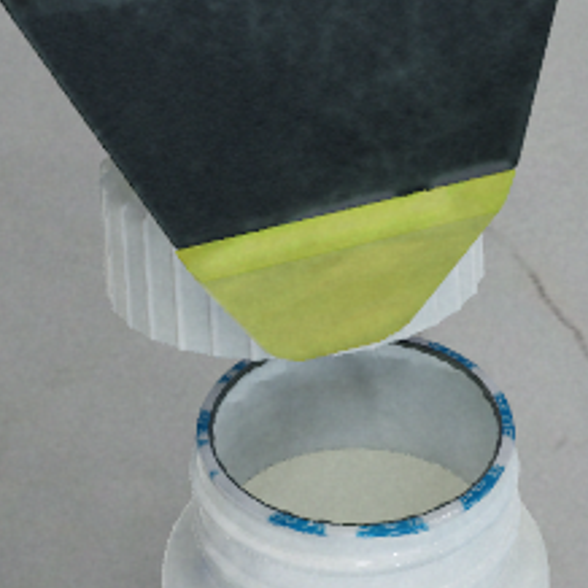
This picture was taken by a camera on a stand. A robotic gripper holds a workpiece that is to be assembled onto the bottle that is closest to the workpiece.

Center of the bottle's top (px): [354, 427]
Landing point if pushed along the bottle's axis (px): [296, 362]
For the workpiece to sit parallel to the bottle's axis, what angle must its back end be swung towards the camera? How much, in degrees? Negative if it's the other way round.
14
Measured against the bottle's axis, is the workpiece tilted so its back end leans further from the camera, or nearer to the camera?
Further
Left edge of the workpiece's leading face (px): [106, 289]
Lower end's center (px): [295, 279]
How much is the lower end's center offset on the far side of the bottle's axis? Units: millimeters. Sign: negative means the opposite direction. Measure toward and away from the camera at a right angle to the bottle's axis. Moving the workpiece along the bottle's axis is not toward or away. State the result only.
11.2
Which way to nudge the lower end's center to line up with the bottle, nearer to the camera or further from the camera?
Nearer
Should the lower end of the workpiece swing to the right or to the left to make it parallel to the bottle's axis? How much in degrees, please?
Left, 3 deg
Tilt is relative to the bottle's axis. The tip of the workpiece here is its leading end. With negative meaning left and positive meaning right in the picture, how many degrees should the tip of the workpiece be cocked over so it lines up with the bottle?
-3°
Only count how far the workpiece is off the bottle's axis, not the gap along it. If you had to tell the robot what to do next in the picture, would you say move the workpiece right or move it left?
I'd say move it right.
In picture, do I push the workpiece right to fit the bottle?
Yes
